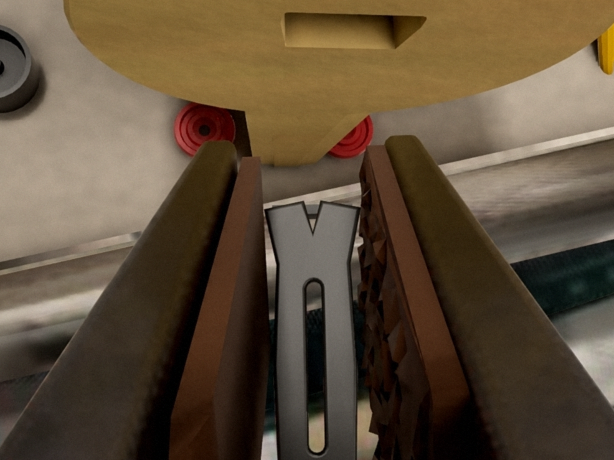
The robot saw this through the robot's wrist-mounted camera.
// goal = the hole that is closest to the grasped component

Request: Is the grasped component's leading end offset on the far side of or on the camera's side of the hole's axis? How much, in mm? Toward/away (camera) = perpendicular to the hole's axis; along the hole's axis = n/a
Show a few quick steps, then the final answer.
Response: Leading end at (312, 203), hole at (348, 32)
Gap along the axis ≈ 21.6 mm
Pushed straight in, it lands at (305, 41)
Its miss has a component of 7.2 px away from the camera
Scale that way ≈ 3.19 px/mm
Offset = 7.2 / 3.19 = 2.3 mm
=> 2.3 mm to the far side
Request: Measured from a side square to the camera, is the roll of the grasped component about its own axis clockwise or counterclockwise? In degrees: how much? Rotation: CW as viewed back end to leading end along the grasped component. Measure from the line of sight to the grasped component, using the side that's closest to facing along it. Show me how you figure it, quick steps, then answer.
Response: Across its leading end, its midline runs from (264, 204) to (360, 202)
Square to the camera, that would run from (264, 204) to (360, 202)
So it's rolled about 0°
=> 0°
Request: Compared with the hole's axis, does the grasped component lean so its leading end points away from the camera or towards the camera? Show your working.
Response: If it were straight, the grasped component would be seen about 79° from end-on
It's seen about 76° from end-on
Its back end leans 79 - 76 = 3° towards the camera, so its leading end points away from the camera
=> away
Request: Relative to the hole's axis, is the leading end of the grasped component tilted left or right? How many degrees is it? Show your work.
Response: Leading end at (312, 203)
30 mm back along its center line: (317, 452)
If it were straight, that would be at (321, 451)
The difference has a component of 4.5 px left
At about 8.48 px/mm, that's 4.5 / 8.48 = 0.5 mm
Its back end leans asin(0.5 / 30) = 1° that way, so its leading end points right
=> 1° right
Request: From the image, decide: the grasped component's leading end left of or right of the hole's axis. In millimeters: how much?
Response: 5.6 mm left
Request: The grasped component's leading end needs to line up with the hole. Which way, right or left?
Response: right
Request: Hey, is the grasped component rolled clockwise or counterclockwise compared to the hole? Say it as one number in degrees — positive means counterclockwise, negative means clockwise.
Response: 9
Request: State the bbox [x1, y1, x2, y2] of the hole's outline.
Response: [280, 12, 424, 49]
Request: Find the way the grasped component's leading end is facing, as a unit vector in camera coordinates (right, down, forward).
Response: [-0.02, -0.97, 0.22]
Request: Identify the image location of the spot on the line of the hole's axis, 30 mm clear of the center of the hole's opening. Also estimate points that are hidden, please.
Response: (360, 266)
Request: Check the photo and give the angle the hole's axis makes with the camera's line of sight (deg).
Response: 66
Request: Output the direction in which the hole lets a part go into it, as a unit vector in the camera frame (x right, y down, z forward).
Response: [-0.04, -0.99, 0.17]
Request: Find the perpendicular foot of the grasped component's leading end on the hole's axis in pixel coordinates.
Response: (356, 198)
